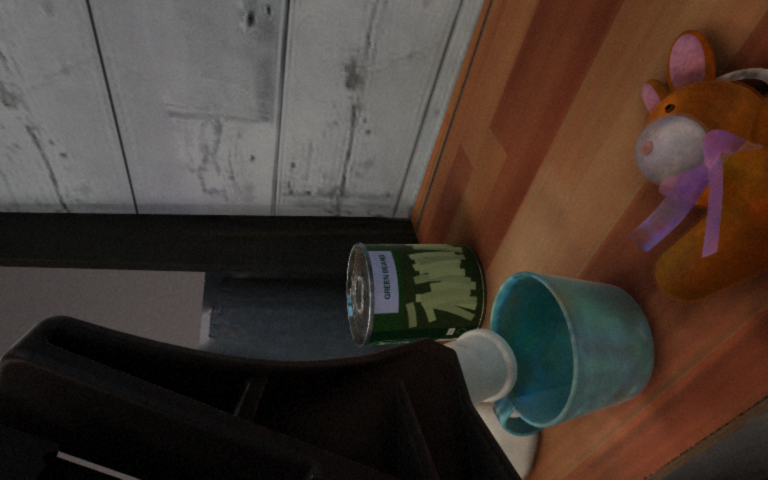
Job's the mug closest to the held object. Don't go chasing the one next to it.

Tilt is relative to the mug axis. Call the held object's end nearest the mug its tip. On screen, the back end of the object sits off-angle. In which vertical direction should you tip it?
Up
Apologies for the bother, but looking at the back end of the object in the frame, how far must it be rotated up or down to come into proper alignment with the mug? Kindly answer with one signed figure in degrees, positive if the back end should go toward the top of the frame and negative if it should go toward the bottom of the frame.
+9°
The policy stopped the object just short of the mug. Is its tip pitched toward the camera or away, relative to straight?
Its tip is pitched away from the camera.
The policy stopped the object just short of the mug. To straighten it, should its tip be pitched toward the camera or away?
Its tip should be pitched toward the camera.
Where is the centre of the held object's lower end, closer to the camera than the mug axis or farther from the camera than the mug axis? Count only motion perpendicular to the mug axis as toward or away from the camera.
farther
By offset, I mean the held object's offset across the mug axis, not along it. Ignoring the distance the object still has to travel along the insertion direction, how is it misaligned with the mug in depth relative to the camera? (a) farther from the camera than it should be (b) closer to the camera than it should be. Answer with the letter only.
a
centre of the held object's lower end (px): (485, 363)
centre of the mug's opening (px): (525, 347)
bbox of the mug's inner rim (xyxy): [491, 275, 572, 422]
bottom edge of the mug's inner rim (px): (536, 422)
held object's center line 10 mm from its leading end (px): (472, 368)
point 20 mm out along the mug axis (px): (479, 350)
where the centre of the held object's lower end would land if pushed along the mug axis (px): (502, 362)
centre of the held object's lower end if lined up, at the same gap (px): (507, 348)
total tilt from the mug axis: 31°
